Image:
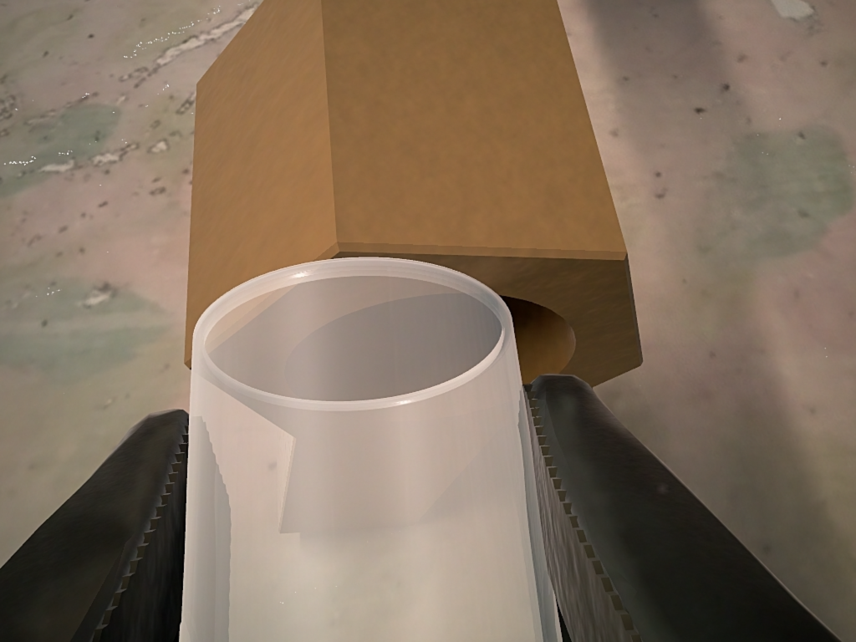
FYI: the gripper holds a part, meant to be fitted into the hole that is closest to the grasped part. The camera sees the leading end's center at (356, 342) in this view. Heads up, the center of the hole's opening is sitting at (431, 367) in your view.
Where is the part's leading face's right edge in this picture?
(511, 328)
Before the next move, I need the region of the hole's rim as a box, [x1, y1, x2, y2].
[284, 292, 575, 420]
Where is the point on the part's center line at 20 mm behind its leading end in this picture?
(370, 599)
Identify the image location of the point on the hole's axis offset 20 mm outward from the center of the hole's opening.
(454, 556)
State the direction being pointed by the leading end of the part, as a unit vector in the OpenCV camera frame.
[-0.09, -0.87, 0.48]
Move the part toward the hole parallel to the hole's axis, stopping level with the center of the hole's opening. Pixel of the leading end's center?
(351, 281)
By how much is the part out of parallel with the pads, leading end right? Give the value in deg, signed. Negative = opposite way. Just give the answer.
-1
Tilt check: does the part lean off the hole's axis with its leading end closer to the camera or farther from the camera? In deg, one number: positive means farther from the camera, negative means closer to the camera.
0
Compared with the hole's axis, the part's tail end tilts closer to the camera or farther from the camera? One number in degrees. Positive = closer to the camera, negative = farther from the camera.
0
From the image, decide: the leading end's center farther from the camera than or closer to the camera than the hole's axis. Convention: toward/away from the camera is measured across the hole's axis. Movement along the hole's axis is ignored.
closer
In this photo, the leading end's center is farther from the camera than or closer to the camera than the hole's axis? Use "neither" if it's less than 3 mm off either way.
closer
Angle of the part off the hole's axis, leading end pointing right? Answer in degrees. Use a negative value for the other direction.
1
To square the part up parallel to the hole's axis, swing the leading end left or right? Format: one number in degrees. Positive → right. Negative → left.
-1
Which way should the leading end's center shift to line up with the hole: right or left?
right
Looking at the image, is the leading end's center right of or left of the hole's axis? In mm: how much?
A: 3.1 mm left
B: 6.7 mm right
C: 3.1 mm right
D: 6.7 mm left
D
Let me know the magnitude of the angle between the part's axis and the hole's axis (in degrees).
1°
